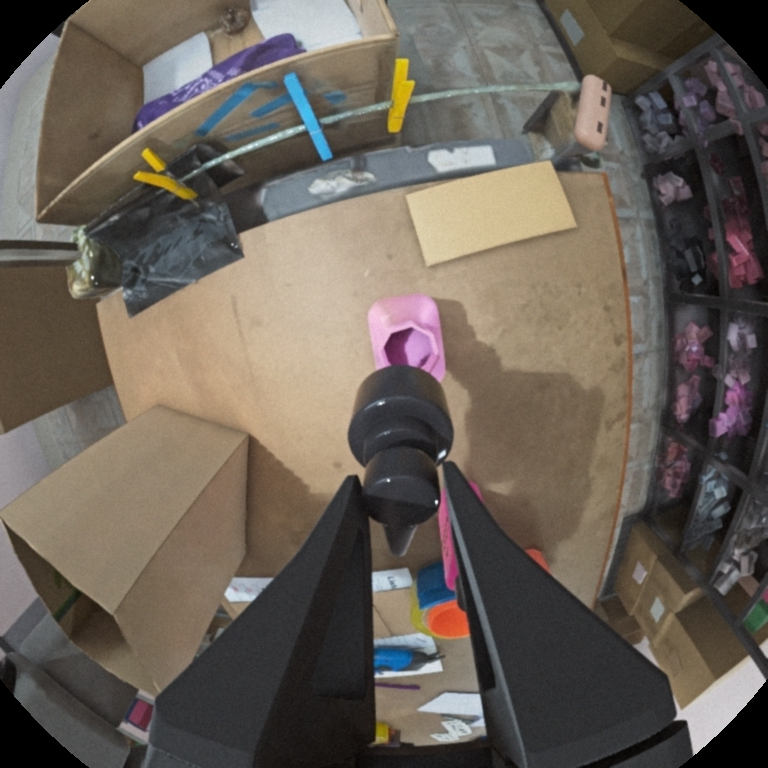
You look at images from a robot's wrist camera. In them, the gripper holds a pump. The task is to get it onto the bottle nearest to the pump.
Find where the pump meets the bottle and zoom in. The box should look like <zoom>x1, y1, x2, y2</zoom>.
<zoom>240, 310, 540, 610</zoom>
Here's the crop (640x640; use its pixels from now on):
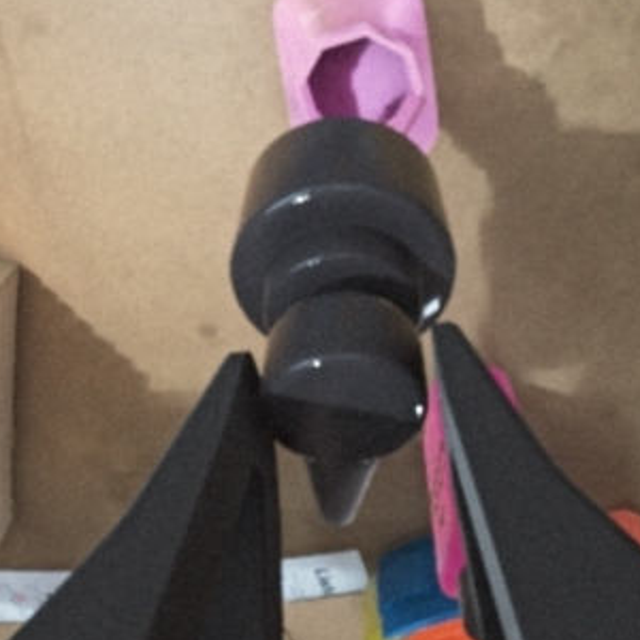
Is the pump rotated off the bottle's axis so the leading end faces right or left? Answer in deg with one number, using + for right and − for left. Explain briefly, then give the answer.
Leading end at [342, 206]
30 mm back along its center line: [343, 317]
If it were straight, that would be at [343, 278]
The difference has a component of 1.4 px right
At about 7.13 px/mm, that's 1.4 / 7.13 = 0.2 mm
Its tail end leans asin(0.2 / 30) = 0° that way
Answer: 0
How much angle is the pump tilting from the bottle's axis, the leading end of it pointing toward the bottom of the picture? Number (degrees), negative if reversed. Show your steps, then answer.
Leading end at [342, 206]
30 mm back along its center line: [343, 317]
If it were straight, that would be at [343, 278]
The difference has a component of 41.4 px toward the bottom of the picture
At about 6.33 px/mm, that's 41.4 / 6.33 = 6.5 mm
Its tail end leans asin(6.5 / 30) = 13° that way, so its leading end points toward the top of the picture
Answer: -13
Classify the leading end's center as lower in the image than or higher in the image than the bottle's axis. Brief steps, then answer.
Leading end at [342, 206], bottle at [360, 95]
Gap along the axis ≈ 37.0 mm
Pushed straight on, it lands at [342, 152]
Its miss has a component of 57.7 px toward the bottom of the picture
Scale that way ≈ 4.33 px/mm
Offset = 57.7 / 4.33 = 13.3 mm
Answer: lower
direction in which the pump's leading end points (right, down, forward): [0.04, -0.47, 0.88]
